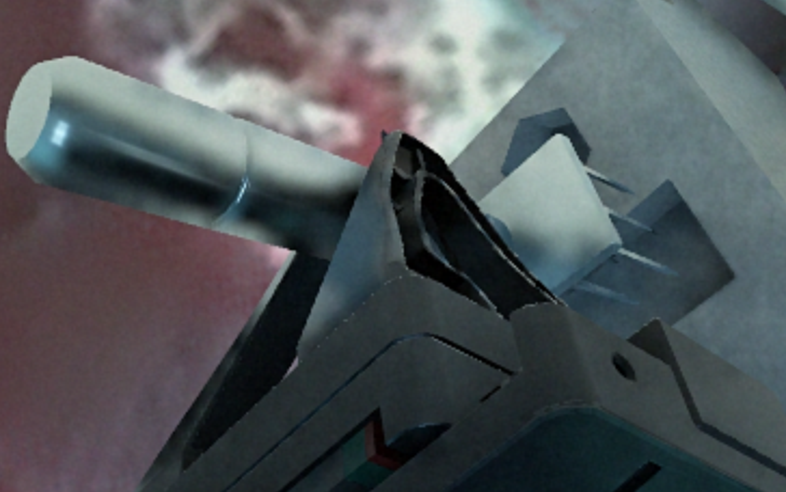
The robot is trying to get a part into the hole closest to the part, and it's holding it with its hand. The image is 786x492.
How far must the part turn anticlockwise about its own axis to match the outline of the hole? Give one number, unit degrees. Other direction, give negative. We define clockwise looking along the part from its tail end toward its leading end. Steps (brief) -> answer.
Across its leading end, its midline runs from (514, 340) to (657, 232)
Matched to the hole, that would run from (514, 341) to (656, 231)
So it's rolled about 1° clockwise
Answer: 1
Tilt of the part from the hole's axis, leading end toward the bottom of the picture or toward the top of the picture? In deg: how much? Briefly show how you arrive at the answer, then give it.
Leading end at (582, 289)
50 mm back along its center line: (443, 244)
If it were straight, that would be at (445, 285)
The difference has a component of 40.8 px toward the top of the picture
At about 4.89 px/mm, that's 40.8 / 4.89 = 8.3 mm
Its tail end leans asin(8.3 / 50) = 10° that way, so its leading end points toward the bottom of the picture
Answer: down, 10 degrees
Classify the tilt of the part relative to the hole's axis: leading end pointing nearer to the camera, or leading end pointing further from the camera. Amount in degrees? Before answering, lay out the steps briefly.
If it were straight, the part would be seen about 33° from end-on
It's seen about 36° from end-on
Its tail end leans 36 - 33 = 3° further from the camera, so its leading end points nearer to the camera
Answer: nearer, 3 degrees
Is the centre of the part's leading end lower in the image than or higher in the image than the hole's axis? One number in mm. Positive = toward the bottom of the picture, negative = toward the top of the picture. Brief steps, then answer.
Leading end at (582, 289), hole at (623, 289)
Gap along the axis ≈ 19.0 mm
Pushed straight in, it lands at (623, 290)
Its miss has a component of 0.8 px toward the bottom of the picture
Scale that way ≈ 3.87 px/mm
Offset = 0.8 / 3.87 = 0.2 mm
Answer: 0.2
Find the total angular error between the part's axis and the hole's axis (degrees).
10 degrees
